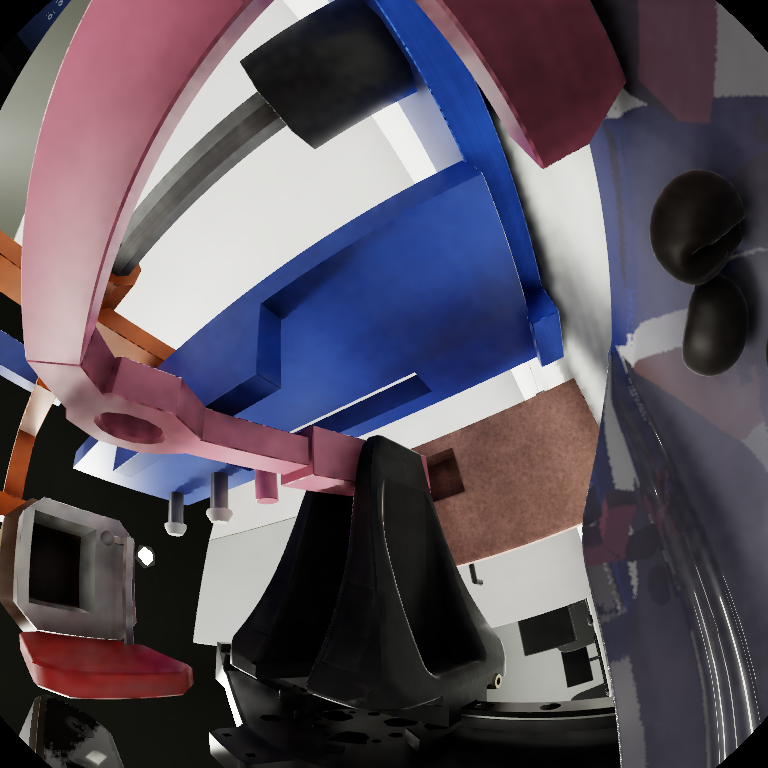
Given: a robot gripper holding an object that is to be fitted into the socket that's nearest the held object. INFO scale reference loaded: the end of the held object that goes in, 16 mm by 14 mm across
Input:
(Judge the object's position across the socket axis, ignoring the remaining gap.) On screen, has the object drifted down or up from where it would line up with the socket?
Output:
Down
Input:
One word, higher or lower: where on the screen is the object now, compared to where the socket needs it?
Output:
lower
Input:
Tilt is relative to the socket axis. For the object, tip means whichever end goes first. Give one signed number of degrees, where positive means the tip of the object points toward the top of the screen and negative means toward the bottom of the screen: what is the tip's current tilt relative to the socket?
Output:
10
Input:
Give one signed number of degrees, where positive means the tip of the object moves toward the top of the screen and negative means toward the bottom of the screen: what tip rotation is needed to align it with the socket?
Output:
-10
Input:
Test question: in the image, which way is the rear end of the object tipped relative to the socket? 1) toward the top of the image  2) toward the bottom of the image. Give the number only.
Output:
2
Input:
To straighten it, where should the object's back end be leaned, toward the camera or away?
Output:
It should be leaned toward the camera.
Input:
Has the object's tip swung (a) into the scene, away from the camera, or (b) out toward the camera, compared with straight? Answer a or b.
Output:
b
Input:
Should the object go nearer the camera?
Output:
Yes
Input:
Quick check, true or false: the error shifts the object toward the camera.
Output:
False
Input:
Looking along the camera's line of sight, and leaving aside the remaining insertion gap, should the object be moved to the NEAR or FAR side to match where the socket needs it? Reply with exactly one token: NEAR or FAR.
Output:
NEAR
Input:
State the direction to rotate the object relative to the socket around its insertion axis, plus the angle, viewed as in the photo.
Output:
counterclockwise, 7°
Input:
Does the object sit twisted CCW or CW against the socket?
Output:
It sits twisted 7° CW.
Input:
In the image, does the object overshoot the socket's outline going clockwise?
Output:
Yes.
